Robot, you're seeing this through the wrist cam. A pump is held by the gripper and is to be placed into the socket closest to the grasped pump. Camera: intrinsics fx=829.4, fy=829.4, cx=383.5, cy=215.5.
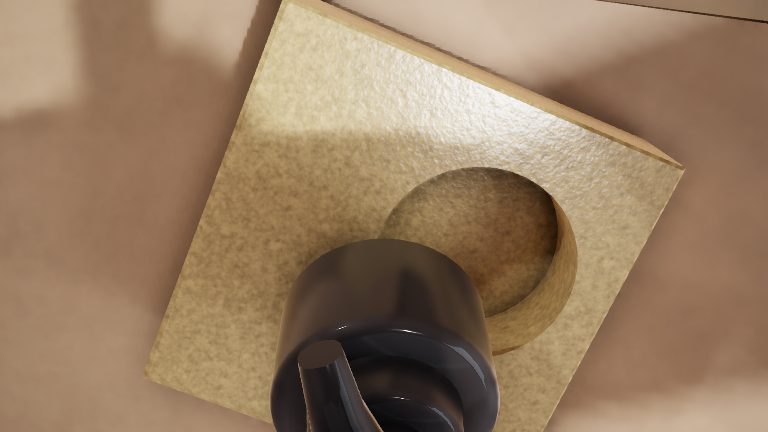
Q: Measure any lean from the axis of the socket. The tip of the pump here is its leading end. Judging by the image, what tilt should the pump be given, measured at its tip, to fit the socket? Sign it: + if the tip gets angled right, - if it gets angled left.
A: -2°
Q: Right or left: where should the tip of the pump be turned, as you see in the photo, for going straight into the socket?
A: left
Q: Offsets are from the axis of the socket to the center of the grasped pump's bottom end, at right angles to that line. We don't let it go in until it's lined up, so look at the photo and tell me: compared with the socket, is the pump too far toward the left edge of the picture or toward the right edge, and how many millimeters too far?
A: Toward the left edge, 18 mm
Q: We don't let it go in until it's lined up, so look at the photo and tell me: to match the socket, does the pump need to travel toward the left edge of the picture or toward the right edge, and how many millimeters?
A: Toward the right edge, 18 mm
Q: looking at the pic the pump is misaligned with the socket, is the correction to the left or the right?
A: to the right
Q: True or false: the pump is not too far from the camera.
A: False
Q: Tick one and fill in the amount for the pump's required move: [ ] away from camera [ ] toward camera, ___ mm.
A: Toward camera, 2 mm
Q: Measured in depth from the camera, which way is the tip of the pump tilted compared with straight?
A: Toward the camera
